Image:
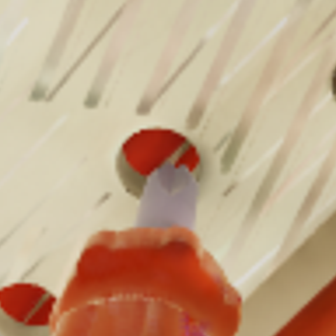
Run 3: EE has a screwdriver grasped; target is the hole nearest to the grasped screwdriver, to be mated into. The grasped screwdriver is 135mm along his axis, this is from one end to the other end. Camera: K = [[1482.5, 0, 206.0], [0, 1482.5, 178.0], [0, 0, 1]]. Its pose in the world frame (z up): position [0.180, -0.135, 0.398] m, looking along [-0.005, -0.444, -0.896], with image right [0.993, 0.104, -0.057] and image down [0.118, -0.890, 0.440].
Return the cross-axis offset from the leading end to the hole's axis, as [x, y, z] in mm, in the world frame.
[-3.1, 0.1, 0.0]
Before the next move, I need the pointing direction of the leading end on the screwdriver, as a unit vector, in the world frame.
[0.00, -0.13, -0.99]
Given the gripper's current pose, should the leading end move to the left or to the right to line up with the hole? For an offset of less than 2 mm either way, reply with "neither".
left
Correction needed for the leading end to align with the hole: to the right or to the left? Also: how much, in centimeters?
0.31 cm left
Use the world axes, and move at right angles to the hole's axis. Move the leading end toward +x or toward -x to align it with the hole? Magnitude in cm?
0.31 cm -x
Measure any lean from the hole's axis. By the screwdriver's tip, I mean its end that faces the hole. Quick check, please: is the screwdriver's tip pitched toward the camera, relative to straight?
No
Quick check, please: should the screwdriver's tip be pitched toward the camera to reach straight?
Yes
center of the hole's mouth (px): (158, 166)
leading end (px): (175, 174)
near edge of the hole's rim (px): (165, 128)
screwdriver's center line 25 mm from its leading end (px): (164, 225)
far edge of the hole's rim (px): (151, 203)
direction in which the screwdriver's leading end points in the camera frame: [0.04, -0.32, 0.94]
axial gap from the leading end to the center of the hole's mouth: 0.21 cm
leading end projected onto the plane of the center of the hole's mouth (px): (176, 169)
